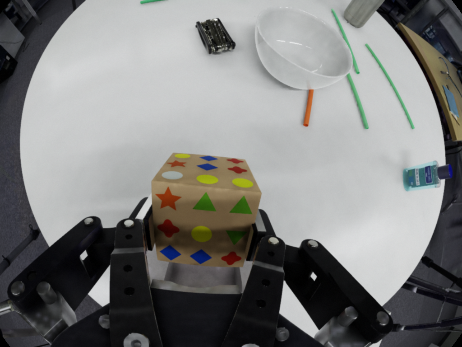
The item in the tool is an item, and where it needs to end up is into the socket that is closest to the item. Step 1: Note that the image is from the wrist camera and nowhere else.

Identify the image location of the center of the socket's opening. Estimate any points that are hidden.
(204, 264)
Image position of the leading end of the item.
(202, 239)
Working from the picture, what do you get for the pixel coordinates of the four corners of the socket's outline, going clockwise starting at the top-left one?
(175, 240), (236, 245), (243, 292), (162, 286)
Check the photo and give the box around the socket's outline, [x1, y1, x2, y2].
[162, 240, 243, 292]
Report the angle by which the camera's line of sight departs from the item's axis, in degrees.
49°
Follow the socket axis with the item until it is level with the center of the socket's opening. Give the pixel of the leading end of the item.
(201, 264)
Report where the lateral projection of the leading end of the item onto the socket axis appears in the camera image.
(205, 239)
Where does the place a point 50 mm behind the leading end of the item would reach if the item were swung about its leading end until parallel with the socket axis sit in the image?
(207, 172)
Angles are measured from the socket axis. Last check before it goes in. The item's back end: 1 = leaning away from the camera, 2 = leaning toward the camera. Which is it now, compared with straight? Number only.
2
